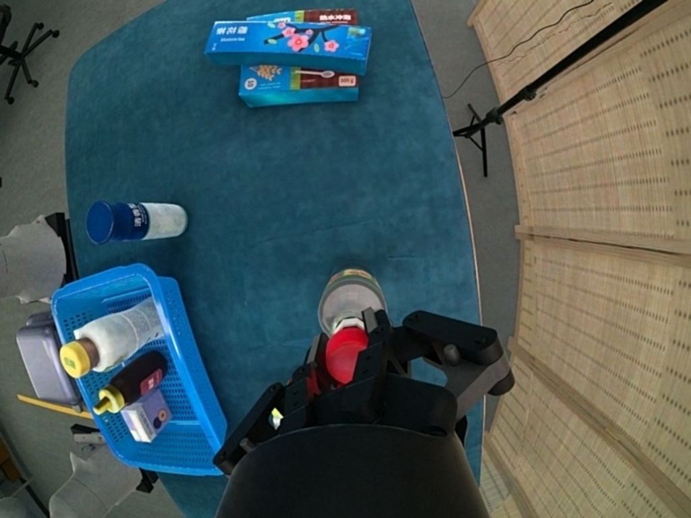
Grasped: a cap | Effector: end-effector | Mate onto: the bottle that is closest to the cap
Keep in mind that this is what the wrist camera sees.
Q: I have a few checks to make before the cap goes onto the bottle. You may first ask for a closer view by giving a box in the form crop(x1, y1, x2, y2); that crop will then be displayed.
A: crop(300, 300, 400, 400)
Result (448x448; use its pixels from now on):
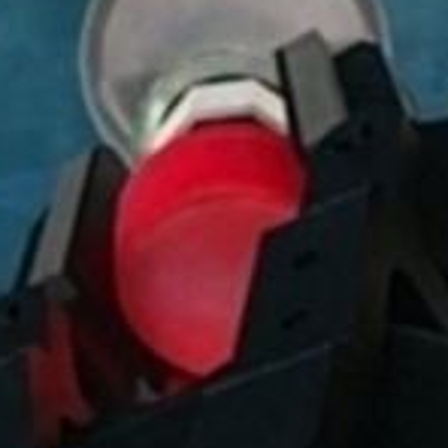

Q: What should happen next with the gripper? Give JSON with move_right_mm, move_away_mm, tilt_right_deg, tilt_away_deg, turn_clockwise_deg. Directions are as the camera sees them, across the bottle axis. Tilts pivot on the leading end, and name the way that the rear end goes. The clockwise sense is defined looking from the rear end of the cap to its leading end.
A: {"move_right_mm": -0.3, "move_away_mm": 4.8, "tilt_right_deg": -1, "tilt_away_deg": -6, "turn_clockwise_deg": 0}
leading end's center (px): (233, 226)
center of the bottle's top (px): (232, 179)
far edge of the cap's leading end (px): (230, 322)
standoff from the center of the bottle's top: 29 mm
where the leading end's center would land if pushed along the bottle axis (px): (234, 150)
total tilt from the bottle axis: 6°
